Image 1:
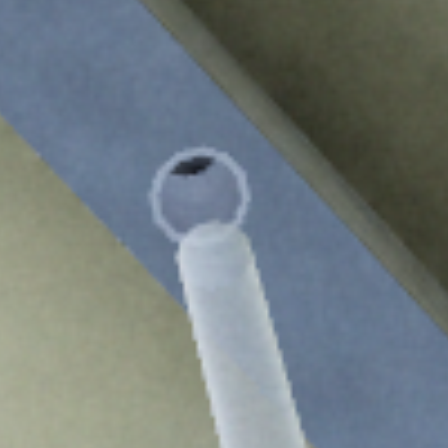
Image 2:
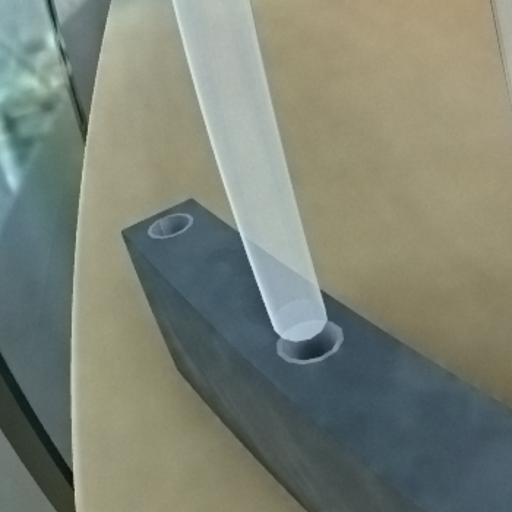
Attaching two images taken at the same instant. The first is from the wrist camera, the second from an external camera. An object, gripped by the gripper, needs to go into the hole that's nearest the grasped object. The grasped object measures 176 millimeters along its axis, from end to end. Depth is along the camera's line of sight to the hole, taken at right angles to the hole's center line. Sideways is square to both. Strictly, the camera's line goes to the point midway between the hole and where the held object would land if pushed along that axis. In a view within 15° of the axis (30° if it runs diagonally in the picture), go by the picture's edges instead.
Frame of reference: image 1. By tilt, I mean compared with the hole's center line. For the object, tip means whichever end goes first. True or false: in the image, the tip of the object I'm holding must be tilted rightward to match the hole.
True
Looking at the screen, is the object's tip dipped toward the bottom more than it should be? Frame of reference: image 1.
No
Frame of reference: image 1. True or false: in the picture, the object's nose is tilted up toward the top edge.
True
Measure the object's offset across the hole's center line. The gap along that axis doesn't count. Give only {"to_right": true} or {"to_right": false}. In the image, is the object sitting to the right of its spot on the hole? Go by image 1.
{"to_right": true}
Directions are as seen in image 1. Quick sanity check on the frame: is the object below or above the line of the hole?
Below
